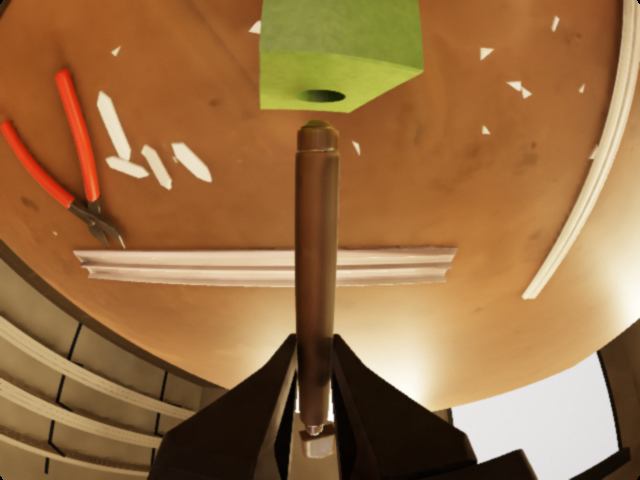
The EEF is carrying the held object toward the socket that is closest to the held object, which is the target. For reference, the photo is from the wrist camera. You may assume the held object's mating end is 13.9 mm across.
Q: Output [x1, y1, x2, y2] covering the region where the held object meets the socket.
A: [210, 30, 460, 280]
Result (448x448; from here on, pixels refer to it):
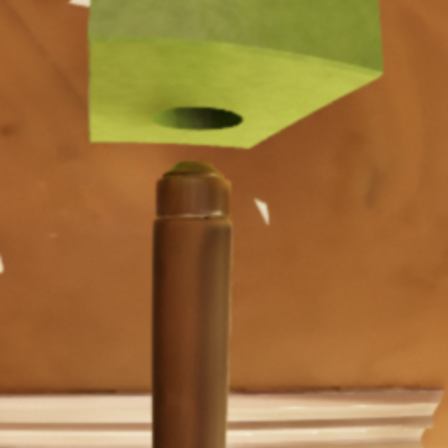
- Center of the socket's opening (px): (196, 119)
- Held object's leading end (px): (193, 163)
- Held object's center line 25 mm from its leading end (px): (191, 302)
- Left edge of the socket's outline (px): (150, 119)
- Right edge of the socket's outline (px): (243, 120)
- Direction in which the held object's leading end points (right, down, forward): [0.02, -0.96, -0.28]
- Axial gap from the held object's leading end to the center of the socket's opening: 7.0 mm
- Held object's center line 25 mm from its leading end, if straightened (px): (191, 302)
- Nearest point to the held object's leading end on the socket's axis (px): (196, 158)
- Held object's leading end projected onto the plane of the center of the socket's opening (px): (194, 126)

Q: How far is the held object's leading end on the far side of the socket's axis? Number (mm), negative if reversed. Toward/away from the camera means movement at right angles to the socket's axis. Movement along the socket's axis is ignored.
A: 4.6

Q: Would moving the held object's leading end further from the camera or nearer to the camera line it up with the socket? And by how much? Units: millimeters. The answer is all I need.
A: 4.6 mm nearer

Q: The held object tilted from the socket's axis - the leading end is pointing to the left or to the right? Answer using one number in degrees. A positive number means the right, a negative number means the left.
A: 0
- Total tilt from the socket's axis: 1°
